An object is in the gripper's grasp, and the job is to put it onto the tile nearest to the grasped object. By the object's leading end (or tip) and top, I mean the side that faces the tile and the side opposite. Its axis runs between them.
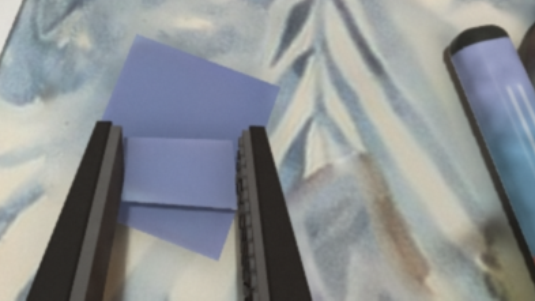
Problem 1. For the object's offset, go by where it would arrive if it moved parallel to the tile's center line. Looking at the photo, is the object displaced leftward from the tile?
No
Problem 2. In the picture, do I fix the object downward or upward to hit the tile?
Fix it upward in the picture.
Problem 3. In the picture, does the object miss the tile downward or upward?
It misses downward in the picture.
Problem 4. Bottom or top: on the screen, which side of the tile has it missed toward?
bottom
